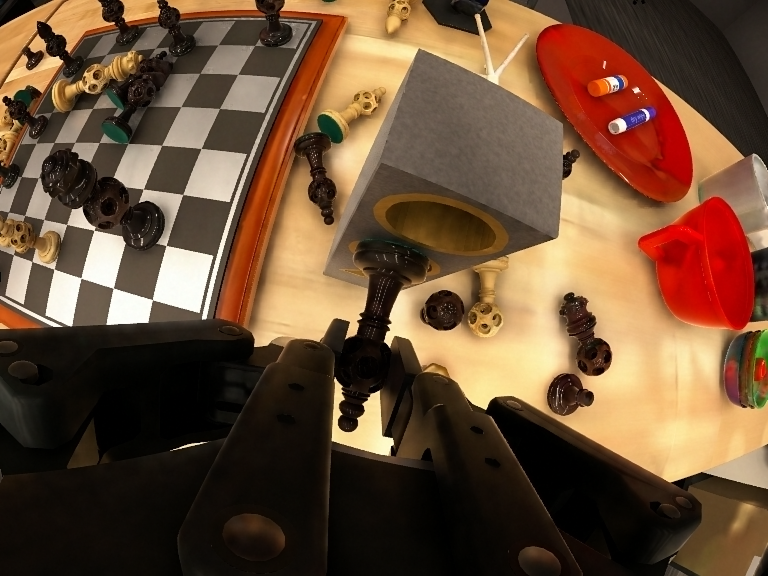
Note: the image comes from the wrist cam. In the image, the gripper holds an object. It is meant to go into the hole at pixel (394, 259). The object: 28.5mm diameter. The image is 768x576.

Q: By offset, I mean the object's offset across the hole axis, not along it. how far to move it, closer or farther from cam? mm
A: farther, 17.2 mm
